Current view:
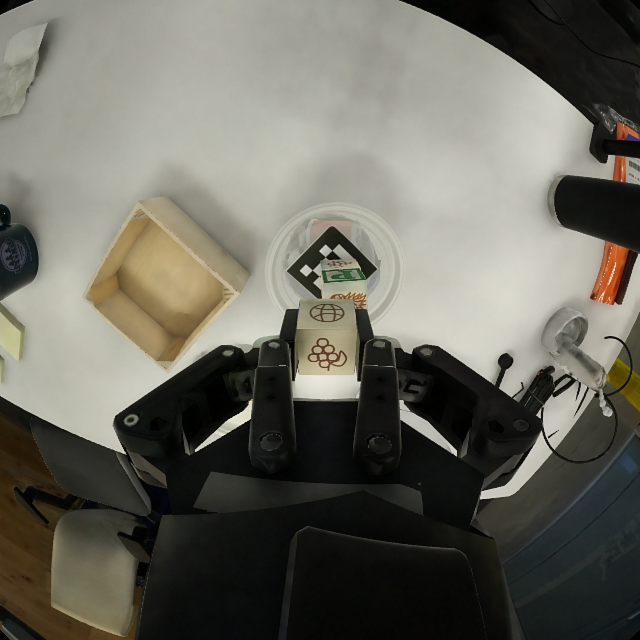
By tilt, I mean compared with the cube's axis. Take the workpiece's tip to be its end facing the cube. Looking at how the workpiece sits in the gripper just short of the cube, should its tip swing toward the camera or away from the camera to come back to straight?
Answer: Its tip should swing 7° away from the camera.
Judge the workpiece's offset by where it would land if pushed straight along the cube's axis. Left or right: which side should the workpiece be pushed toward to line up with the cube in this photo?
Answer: right
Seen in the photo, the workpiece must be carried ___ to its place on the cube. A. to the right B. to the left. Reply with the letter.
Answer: A
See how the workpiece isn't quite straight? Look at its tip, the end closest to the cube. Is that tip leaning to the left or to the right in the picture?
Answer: Right
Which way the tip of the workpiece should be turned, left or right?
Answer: It should be turned to the left.
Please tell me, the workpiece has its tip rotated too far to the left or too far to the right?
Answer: Too far to the right.
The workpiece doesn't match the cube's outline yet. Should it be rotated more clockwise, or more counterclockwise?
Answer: It should be rotated more counterclockwise.
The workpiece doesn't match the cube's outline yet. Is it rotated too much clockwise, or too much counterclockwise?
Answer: It's rotated too much clockwise.
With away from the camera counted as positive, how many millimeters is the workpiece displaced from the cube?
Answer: -5.3 mm
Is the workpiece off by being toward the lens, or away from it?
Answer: Toward the lens, 5.3 mm.
